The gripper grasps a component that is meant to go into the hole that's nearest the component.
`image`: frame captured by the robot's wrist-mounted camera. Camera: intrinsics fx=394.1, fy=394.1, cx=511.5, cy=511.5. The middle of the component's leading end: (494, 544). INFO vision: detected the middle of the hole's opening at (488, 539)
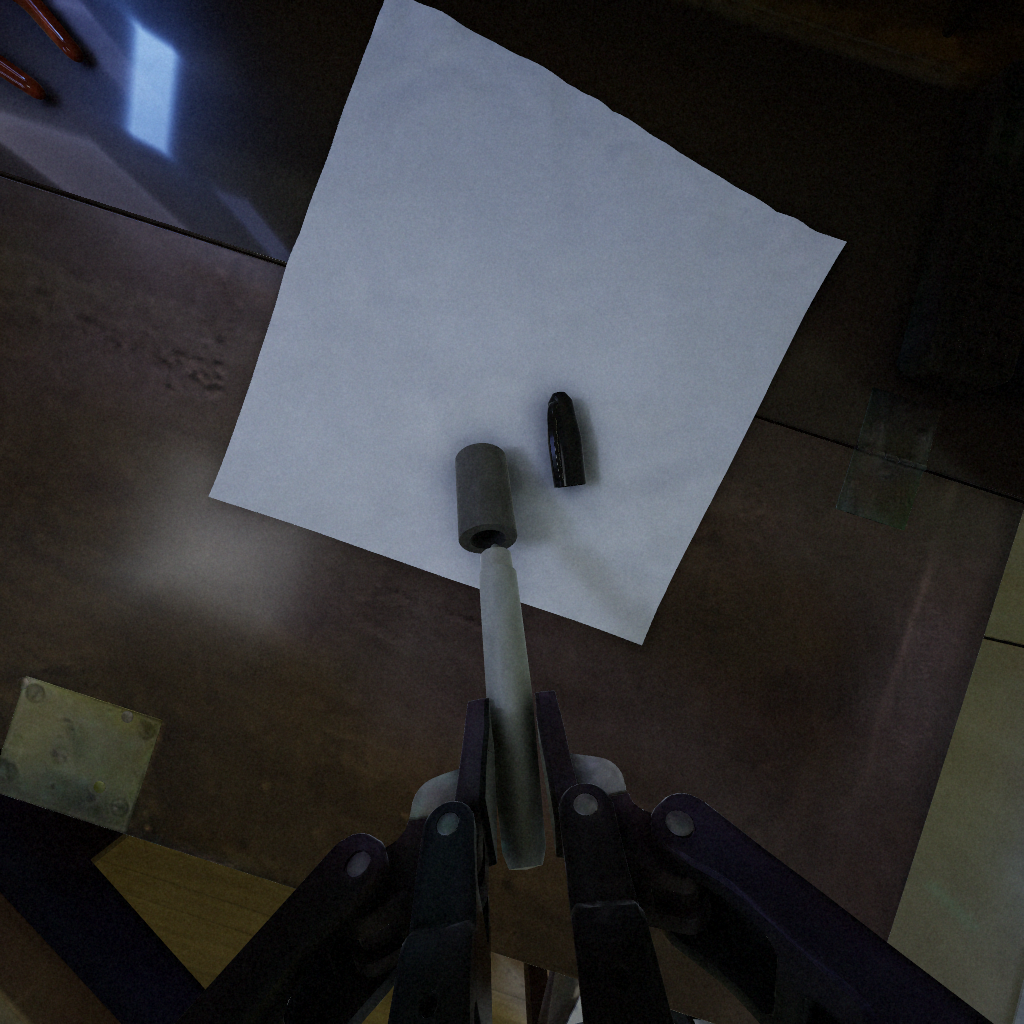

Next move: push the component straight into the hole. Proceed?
Not yet. Swing the component's rear end 8° farther from the camera, pivoting on its leading end. Shift the component 3 mm left and 3 mm farther from the camera. Then guide it straight in.
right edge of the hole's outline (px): (506, 537)
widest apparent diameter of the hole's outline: 36 px
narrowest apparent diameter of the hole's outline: 18 px
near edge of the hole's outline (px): (487, 530)
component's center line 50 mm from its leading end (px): (504, 653)
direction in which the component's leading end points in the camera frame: [-0.10, -0.74, 0.67]
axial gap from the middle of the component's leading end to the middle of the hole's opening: 5 mm
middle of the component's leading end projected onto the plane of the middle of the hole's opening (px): (493, 535)
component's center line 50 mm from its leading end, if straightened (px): (506, 659)
